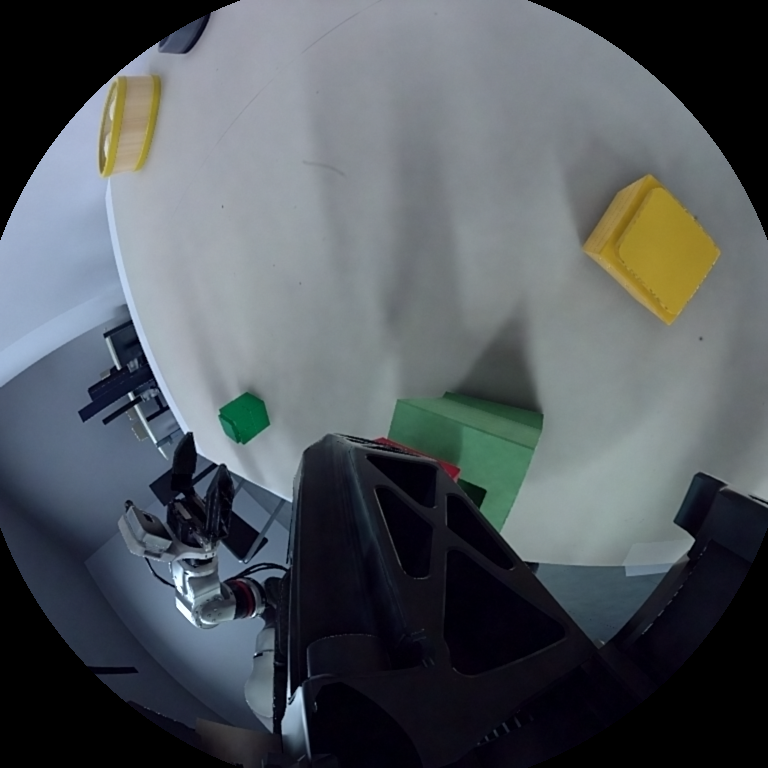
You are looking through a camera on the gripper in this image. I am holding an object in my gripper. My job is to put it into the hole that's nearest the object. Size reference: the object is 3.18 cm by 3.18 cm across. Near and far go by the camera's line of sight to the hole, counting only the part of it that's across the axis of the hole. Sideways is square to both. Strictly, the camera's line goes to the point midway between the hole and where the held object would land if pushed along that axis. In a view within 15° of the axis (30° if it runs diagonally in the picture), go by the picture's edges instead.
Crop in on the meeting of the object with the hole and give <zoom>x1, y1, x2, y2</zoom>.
<zoom>290, 290, 590, 590</zoom>
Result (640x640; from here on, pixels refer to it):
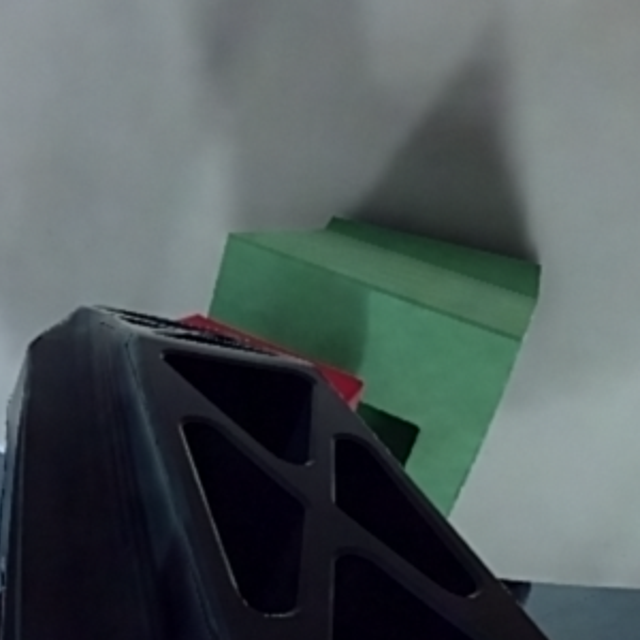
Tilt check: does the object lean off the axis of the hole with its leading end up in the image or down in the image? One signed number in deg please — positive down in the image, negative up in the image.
-5
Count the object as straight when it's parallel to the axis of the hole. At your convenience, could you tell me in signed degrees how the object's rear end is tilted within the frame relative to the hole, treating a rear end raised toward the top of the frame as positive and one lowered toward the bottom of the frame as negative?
-5°
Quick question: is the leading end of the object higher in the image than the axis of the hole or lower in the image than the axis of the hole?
higher
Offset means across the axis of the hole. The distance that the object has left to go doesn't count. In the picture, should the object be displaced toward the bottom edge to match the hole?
Yes
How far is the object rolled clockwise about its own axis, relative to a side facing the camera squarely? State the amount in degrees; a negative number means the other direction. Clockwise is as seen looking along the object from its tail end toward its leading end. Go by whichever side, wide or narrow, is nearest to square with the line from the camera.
-31
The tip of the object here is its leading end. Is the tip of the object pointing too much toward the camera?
No
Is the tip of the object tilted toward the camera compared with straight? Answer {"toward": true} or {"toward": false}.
{"toward": false}
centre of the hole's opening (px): (299, 470)
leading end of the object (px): (250, 428)
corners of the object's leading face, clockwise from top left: (194, 312), (365, 380), (303, 538), (154, 462)
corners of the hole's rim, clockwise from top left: (245, 349), (421, 426), (350, 583), (200, 499)
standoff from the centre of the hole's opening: 6.9 mm
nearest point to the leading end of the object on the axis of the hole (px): (282, 484)
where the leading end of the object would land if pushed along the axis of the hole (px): (269, 417)
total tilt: 6°
